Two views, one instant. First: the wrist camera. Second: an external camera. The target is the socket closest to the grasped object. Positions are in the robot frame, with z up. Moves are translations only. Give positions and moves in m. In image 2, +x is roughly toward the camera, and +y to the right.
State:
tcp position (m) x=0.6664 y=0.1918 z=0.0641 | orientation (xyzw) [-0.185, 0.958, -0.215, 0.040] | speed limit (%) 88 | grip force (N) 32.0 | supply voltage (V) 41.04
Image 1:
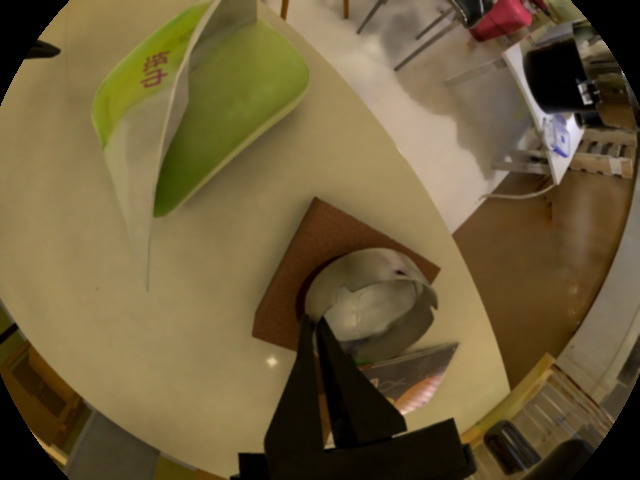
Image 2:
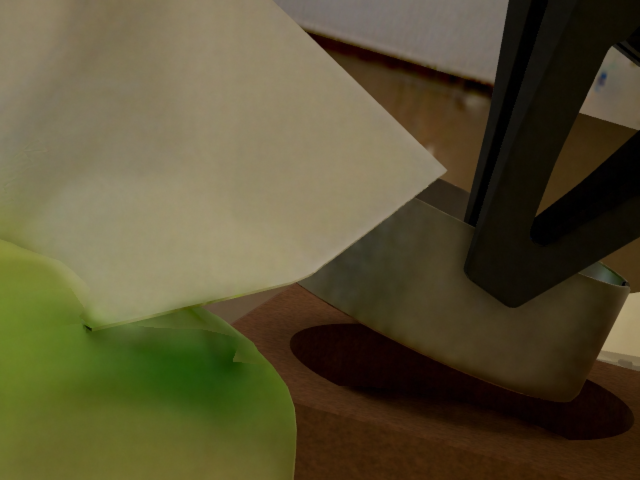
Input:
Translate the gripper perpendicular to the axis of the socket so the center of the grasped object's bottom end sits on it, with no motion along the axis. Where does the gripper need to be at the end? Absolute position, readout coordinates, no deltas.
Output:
x=0.6673 y=0.2048 z=0.0641
